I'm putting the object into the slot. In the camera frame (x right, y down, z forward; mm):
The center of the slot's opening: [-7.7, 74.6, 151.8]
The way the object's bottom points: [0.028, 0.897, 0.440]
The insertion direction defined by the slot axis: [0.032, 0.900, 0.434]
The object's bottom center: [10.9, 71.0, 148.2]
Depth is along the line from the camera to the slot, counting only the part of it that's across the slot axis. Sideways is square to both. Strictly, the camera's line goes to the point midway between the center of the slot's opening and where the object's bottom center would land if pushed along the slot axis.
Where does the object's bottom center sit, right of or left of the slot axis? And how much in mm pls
18.7 mm right
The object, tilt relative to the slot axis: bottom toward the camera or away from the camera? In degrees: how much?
0°
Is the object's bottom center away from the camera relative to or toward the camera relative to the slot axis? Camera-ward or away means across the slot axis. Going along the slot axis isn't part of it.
toward
